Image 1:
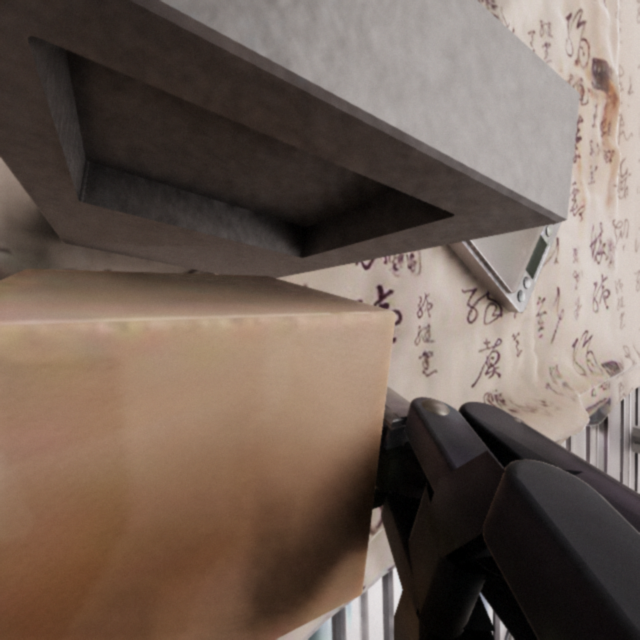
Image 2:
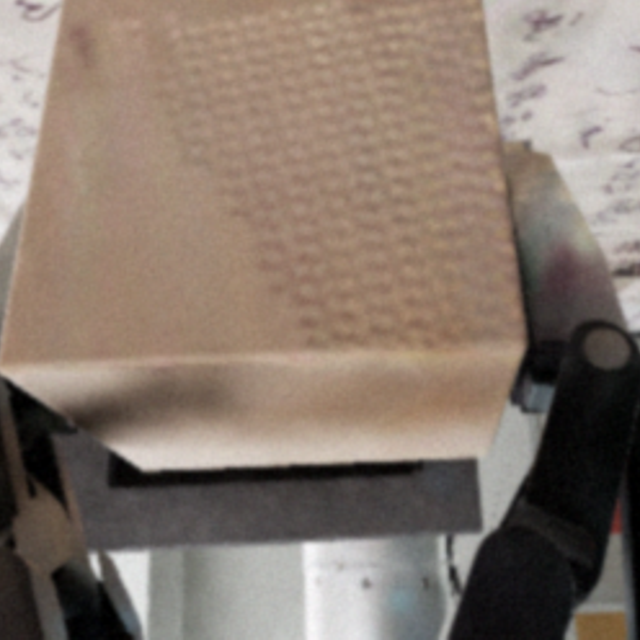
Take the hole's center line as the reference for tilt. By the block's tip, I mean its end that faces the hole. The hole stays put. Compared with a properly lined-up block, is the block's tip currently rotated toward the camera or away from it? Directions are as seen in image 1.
The tip is rotated 12° toward the camera.
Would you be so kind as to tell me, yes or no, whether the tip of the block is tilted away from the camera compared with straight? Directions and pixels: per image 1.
No
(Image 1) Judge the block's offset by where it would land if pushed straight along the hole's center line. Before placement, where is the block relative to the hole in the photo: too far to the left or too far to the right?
It's too far to the left.
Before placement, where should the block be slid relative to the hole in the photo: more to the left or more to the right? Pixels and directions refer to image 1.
It should be slid more to the right.
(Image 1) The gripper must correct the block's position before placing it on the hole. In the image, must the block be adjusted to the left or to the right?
To the right
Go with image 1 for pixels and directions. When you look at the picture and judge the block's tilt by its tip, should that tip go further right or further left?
The tip should go further right.
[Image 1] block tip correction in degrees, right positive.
7
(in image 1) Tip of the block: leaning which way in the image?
Left
